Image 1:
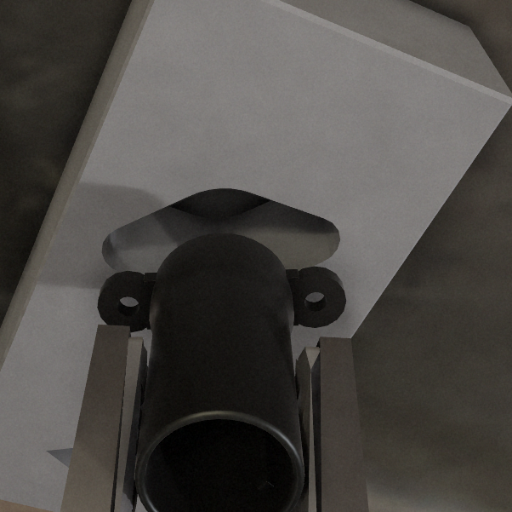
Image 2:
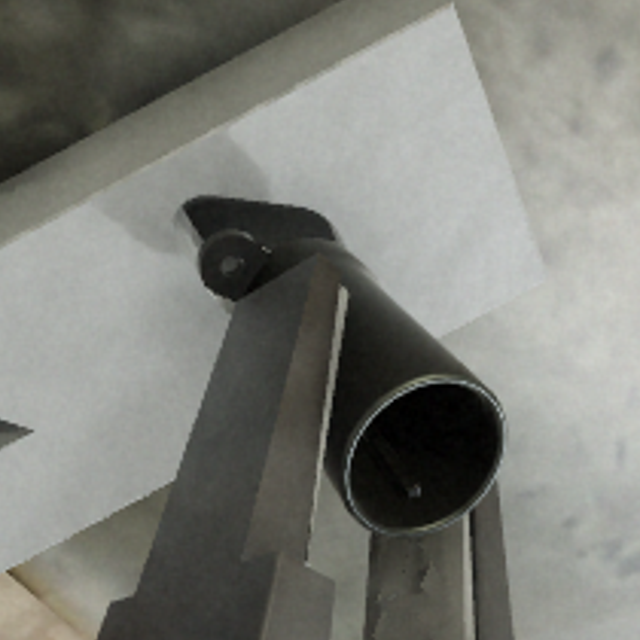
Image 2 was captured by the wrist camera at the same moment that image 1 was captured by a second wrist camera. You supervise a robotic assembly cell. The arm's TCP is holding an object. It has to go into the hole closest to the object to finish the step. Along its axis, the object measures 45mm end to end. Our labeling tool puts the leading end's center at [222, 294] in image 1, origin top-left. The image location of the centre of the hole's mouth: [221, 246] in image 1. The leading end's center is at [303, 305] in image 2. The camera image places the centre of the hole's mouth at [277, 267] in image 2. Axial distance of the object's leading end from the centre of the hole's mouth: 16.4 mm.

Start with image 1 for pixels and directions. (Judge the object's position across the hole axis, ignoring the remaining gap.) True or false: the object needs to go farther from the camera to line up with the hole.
True

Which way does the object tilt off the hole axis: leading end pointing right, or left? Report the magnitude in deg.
right, 2°

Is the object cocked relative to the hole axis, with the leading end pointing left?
no

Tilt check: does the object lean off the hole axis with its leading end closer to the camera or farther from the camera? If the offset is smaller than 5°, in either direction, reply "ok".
farther

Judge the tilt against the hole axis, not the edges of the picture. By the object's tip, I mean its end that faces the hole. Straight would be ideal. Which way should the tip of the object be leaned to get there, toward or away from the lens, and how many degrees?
Toward the lens, 10°
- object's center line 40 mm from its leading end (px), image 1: [220, 455]
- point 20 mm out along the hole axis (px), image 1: [224, 318]
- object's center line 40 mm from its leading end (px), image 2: [409, 436]
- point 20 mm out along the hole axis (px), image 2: [301, 327]
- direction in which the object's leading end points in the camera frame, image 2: [-0.31, -0.28, 0.91]
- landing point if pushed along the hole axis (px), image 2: [283, 258]
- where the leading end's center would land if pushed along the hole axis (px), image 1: [219, 237]

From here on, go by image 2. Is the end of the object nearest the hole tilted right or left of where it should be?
left

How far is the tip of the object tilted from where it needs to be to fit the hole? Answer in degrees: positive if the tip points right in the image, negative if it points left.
-8°
